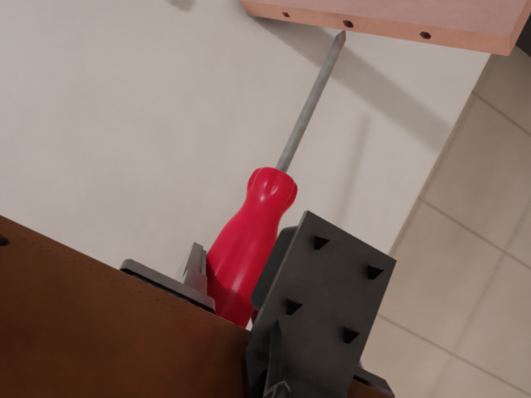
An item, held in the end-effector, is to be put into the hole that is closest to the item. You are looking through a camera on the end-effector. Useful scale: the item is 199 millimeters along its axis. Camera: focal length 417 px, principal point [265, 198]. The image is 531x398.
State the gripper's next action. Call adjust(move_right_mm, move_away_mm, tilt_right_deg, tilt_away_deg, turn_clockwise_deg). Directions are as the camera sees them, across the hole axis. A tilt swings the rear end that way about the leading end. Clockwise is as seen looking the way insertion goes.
adjust(0.1, 2.0, -3, 15, 0)

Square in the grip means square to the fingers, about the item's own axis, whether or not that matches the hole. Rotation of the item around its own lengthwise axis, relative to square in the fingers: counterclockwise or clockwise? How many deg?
Unclear from this view: somewhere between 44° clockwise and 2° counterclockwise. I'd look again from closer, or from another side.

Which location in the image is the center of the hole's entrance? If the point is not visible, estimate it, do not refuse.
[348, 23]

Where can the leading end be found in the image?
[344, 30]

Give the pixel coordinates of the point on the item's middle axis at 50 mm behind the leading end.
[310, 104]

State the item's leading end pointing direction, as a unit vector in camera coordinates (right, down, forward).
[0.40, -0.87, 0.30]

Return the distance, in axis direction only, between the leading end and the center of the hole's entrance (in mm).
5 mm

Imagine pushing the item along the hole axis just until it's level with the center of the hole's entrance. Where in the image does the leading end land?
[348, 22]

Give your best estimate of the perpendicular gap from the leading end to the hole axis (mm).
2 mm

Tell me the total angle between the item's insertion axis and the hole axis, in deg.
15°
